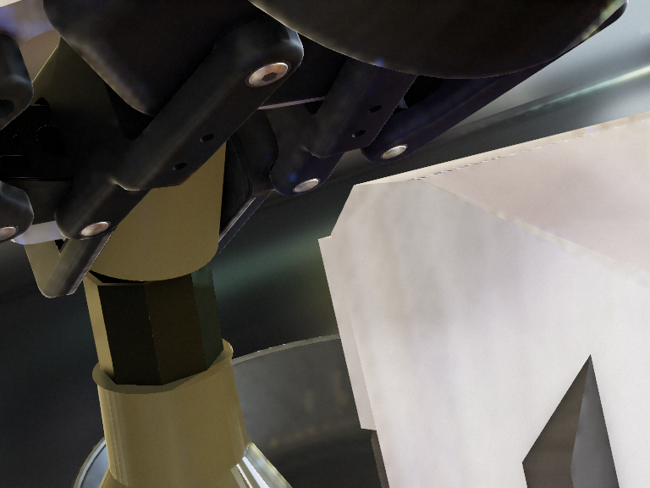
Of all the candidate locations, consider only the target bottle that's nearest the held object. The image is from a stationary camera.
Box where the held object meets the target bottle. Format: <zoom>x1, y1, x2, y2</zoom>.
<zoom>20, 130, 260, 370</zoom>
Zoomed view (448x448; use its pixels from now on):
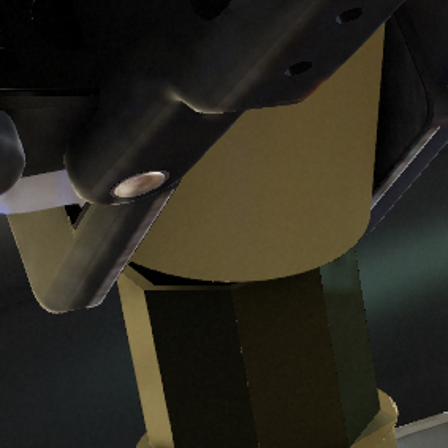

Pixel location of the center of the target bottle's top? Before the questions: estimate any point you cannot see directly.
[233, 248]

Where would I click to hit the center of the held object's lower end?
[226, 207]

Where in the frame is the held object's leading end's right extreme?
[368, 204]

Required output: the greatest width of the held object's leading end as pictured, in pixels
289 px

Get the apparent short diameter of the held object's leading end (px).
148 px

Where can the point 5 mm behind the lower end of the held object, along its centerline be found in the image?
[228, 168]

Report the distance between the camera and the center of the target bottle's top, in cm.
25.5 cm

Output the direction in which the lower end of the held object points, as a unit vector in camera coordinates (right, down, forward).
[-0.11, 0.85, 0.51]

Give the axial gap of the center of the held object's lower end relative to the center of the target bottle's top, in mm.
4.6 mm

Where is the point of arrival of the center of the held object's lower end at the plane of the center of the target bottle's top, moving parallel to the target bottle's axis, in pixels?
[233, 246]

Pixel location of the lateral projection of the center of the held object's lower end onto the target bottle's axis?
[226, 209]

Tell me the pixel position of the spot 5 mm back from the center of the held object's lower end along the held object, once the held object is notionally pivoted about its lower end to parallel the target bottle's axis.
[219, 165]

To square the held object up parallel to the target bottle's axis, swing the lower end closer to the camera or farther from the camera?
Closer

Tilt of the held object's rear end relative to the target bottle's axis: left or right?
Right
